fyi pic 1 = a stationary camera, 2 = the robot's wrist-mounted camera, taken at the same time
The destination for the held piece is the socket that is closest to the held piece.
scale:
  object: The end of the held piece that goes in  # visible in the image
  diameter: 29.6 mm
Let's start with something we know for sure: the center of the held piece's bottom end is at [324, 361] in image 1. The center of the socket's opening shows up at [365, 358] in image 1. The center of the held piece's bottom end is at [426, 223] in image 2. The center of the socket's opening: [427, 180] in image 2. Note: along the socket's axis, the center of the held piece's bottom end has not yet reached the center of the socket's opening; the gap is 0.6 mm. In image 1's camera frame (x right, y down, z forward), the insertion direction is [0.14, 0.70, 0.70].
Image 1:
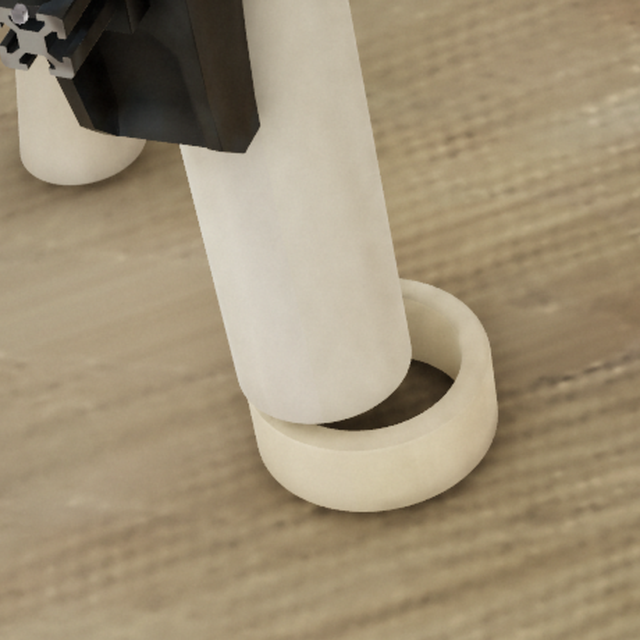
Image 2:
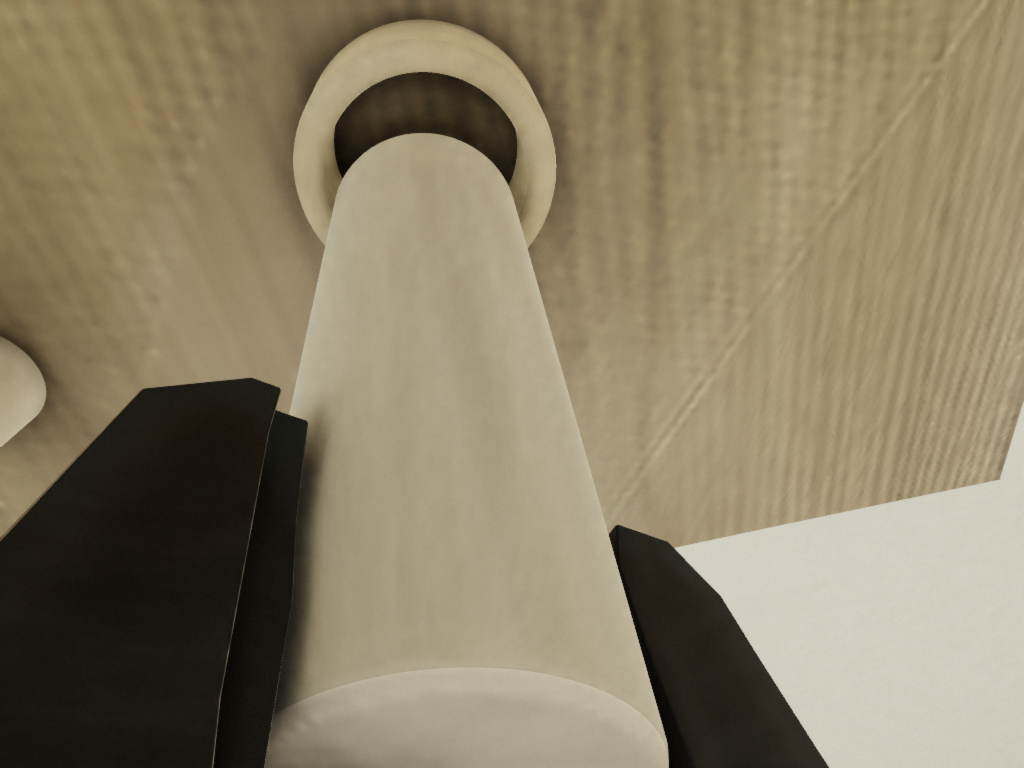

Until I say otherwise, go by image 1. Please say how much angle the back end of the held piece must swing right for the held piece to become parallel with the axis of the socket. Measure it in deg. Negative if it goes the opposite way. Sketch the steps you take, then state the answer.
Leading end at [324, 361]
50 mm back along its center line: [275, 130]
If it were straight, that would be at [281, 131]
The difference has a component of 5.1 px left
At about 6.49 px/mm, that's 5.1 / 6.49 = 0.8 mm
Its back end leans asin(0.8 / 50) = 1° that way, so its leading end points right
Answer: 1
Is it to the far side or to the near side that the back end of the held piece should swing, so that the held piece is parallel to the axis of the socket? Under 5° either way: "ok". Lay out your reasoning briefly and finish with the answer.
If it were straight, the held piece would be seen about 46° from end-on
It's seen about 47° from end-on
Its back end leans 47 - 46 = 1° to the far side, so its leading end points to the near side
Answer: ok
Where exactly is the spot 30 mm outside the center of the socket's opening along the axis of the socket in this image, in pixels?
[342, 224]
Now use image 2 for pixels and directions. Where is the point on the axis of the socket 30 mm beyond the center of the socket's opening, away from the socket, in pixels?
[429, 264]
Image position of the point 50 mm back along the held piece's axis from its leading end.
[424, 413]
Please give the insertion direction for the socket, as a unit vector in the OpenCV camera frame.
[-0.10, -0.57, 0.81]
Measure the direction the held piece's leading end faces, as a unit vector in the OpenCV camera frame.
[-0.09, -0.59, 0.81]
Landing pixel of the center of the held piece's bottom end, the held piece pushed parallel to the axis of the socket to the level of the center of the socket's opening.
[426, 222]
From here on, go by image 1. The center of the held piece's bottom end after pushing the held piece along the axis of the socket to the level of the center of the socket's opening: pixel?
[324, 364]
